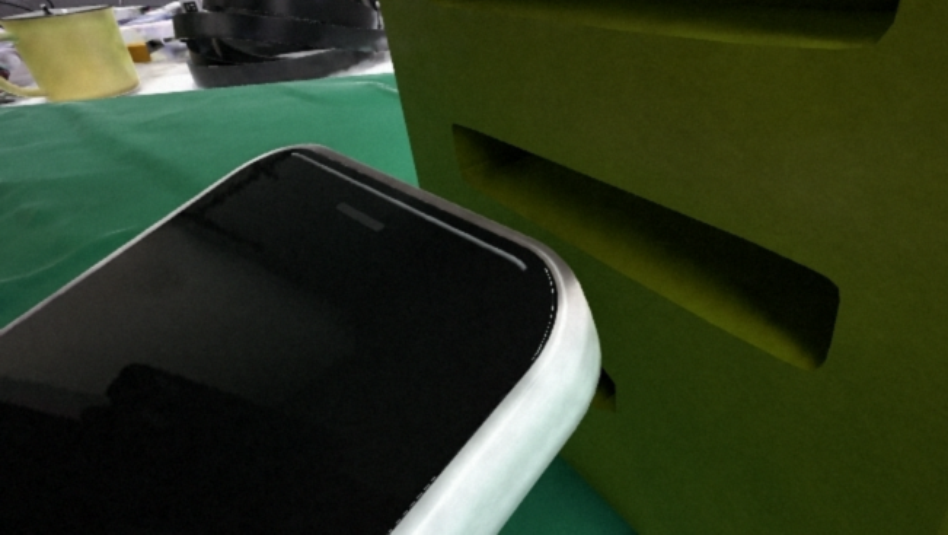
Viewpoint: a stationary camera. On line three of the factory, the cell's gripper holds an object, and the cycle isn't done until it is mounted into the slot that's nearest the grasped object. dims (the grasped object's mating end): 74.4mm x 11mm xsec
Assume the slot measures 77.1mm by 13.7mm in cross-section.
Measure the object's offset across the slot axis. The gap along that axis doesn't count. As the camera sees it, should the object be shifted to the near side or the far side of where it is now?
the near side

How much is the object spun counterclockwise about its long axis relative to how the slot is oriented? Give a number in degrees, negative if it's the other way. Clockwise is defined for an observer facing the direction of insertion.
-2

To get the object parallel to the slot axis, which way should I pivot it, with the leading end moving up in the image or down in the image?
Down

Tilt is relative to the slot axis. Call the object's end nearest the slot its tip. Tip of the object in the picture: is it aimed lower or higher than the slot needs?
higher

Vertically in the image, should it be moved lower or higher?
Lower

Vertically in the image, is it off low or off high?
High
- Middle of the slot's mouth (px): (581, 213)
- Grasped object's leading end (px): (426, 205)
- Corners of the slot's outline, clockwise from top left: (450, 119), (844, 278), (822, 385), (461, 183)
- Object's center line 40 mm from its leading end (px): (152, 443)
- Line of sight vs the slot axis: 56 degrees
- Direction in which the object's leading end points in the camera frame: [0.63, -0.65, 0.43]
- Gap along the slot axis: 20 mm
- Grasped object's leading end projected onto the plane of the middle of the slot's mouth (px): (540, 162)
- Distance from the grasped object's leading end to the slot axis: 11 mm
